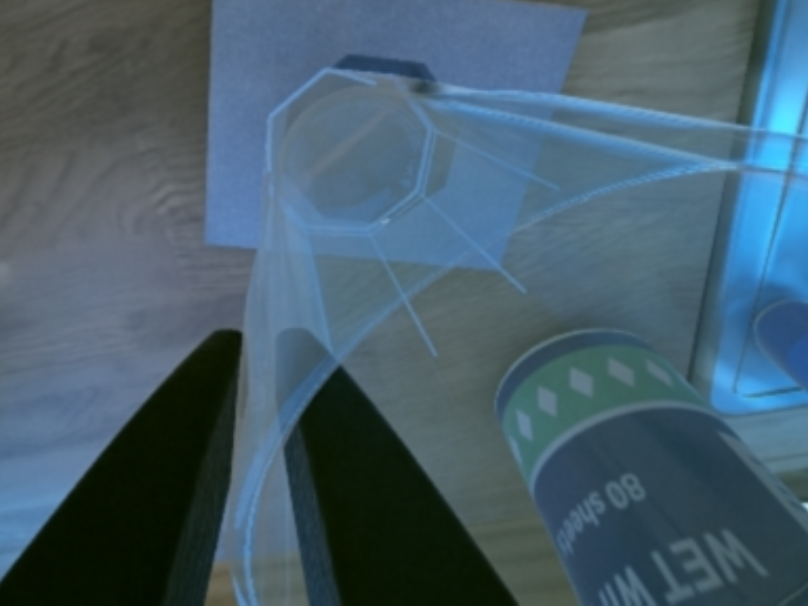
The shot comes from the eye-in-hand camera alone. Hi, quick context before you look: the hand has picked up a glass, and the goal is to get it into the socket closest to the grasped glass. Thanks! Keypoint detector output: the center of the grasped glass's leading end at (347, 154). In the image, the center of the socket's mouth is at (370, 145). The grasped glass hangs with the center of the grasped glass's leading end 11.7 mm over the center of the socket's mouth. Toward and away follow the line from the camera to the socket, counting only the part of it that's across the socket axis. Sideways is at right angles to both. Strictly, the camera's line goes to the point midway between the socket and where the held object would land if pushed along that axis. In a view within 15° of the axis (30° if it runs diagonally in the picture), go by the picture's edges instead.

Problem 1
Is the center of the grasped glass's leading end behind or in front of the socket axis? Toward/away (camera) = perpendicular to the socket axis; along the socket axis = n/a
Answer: in front
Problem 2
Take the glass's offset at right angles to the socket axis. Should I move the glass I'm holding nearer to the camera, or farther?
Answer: I should move it farther.
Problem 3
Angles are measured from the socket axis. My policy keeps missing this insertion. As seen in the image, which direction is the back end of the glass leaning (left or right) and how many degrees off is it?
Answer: Right, 8 degrees
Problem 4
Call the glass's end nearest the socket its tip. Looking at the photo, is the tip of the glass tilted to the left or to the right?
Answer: To the left.
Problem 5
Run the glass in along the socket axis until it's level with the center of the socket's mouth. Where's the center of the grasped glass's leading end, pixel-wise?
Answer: (344, 143)
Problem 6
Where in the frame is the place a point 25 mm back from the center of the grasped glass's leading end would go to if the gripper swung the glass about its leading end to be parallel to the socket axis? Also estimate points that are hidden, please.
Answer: (355, 183)
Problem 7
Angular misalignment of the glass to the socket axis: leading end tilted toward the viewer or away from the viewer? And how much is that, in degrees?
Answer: 1° away
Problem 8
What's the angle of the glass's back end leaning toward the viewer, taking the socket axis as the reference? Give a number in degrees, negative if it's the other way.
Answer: 1
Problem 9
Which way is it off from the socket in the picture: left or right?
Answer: Left
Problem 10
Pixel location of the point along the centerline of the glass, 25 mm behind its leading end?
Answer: (365, 177)
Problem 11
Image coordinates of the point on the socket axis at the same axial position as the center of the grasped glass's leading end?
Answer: (374, 157)
